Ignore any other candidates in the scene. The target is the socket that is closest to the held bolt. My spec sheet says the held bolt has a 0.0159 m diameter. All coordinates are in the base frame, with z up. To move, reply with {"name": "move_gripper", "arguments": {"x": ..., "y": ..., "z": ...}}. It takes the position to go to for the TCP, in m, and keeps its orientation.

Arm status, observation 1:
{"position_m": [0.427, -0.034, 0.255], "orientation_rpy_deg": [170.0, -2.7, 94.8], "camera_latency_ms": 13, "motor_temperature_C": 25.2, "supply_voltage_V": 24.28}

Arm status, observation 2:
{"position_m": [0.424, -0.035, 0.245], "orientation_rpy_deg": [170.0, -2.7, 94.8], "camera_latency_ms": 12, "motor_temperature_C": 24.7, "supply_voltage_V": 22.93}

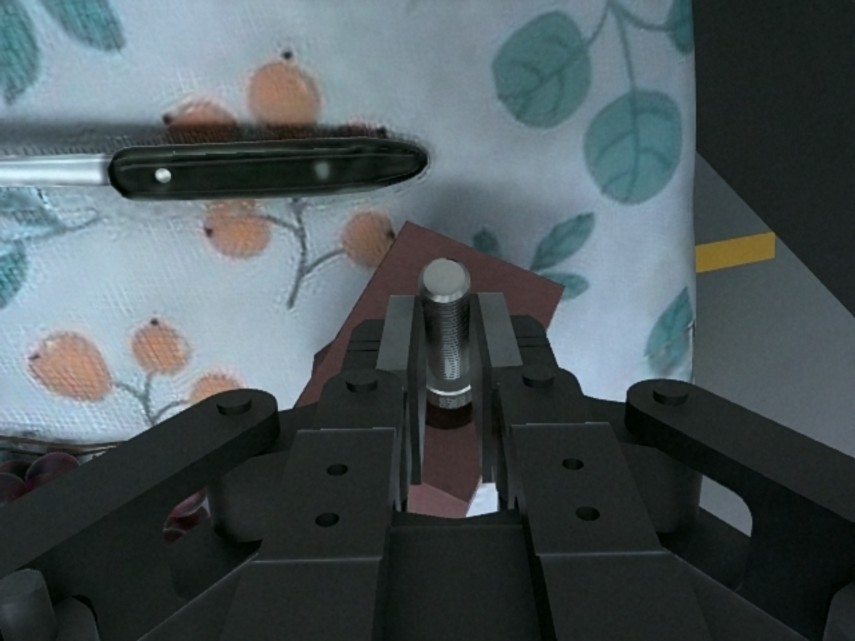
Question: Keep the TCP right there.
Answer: {"name": "move_gripper", "arguments": {"x": 0.424, "y": -0.035, "z": 0.245}}
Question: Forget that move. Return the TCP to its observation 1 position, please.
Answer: {"name": "move_gripper", "arguments": {"x": 0.427, "y": -0.034, "z": 0.255}}
